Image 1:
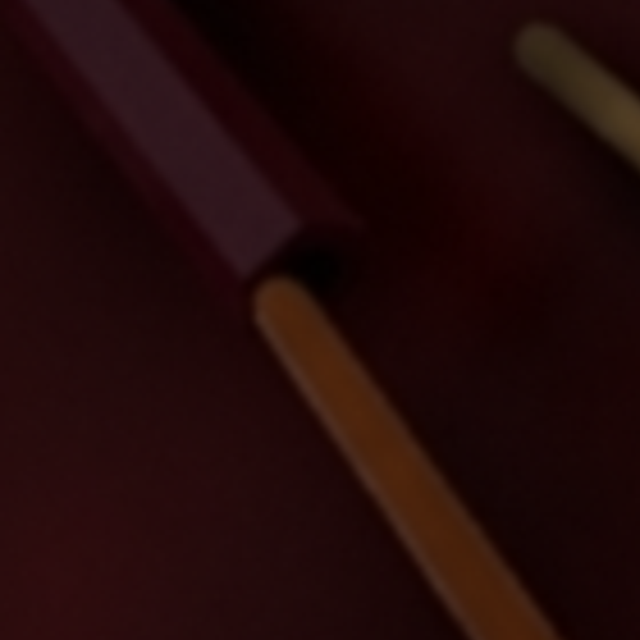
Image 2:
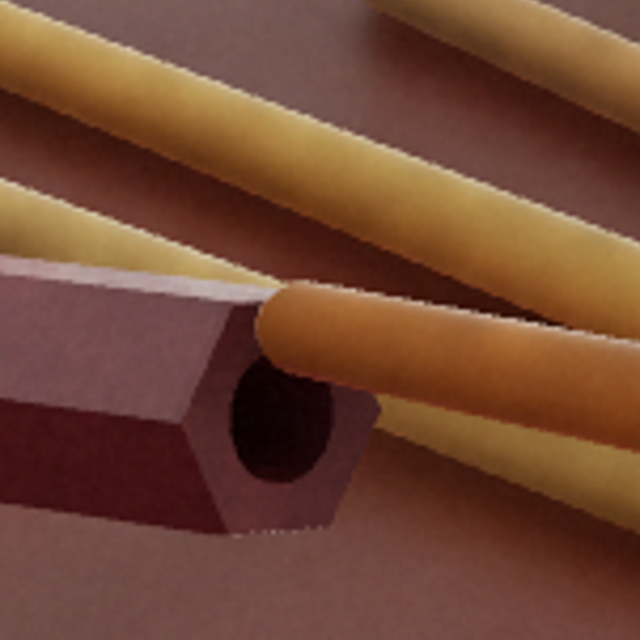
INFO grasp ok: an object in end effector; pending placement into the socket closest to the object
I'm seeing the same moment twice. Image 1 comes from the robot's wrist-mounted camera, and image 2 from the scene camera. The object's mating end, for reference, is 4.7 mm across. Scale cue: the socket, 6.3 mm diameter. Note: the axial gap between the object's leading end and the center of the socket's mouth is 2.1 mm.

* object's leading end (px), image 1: (272, 291)
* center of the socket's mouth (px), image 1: (304, 279)
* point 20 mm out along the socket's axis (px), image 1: (437, 441)
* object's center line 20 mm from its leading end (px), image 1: (398, 474)
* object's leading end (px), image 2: (281, 323)
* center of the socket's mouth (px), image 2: (281, 416)
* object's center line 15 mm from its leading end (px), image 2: (487, 366)
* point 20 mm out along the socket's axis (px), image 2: (579, 456)
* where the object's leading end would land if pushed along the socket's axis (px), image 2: (250, 320)
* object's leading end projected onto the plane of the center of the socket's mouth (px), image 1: (258, 274)
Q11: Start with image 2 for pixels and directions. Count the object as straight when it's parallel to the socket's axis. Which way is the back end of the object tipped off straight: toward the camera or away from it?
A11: The back end is tipped toward the camera.
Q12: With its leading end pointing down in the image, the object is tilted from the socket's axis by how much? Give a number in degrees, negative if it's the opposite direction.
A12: -2.9
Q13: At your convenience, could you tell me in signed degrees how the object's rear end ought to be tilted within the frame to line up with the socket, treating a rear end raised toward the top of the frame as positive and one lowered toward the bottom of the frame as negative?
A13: +2.9°
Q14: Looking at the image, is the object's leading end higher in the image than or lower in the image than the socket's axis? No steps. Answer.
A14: higher
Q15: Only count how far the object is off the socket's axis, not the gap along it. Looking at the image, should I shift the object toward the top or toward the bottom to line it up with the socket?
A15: Shift it toward the bottom of the image.
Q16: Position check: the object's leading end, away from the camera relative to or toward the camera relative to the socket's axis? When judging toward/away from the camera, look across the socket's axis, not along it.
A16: toward
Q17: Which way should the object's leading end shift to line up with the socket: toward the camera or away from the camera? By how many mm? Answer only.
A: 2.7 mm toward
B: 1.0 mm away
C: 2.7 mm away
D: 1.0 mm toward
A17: C
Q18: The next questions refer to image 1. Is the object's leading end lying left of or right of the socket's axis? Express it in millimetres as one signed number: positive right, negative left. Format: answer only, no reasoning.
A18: -2.6
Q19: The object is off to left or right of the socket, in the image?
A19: Left
